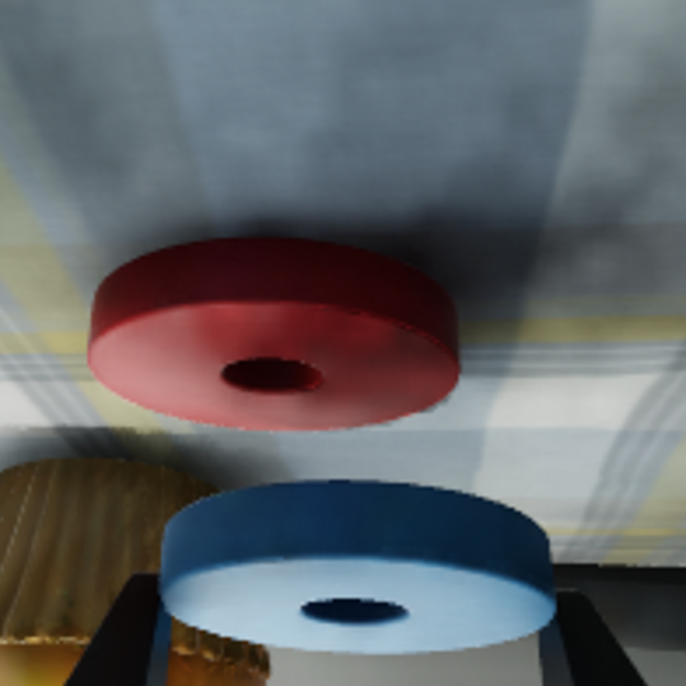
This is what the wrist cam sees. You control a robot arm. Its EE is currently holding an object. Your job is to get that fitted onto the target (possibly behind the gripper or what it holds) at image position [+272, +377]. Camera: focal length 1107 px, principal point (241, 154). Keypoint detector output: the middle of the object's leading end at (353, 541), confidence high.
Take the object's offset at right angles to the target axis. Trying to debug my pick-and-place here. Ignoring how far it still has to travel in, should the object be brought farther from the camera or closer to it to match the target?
Closer

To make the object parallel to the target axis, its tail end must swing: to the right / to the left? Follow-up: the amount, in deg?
0°

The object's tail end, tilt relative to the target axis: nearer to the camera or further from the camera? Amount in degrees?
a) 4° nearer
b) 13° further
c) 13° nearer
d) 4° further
a

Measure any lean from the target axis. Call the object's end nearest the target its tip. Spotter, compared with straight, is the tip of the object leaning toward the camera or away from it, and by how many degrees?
Away from the camera, 4°
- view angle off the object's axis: 74°
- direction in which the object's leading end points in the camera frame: [0.05, -0.82, 0.57]
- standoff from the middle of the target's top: 16.7 mm
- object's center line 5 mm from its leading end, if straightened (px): (353, 586)
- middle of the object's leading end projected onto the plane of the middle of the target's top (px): (353, 401)
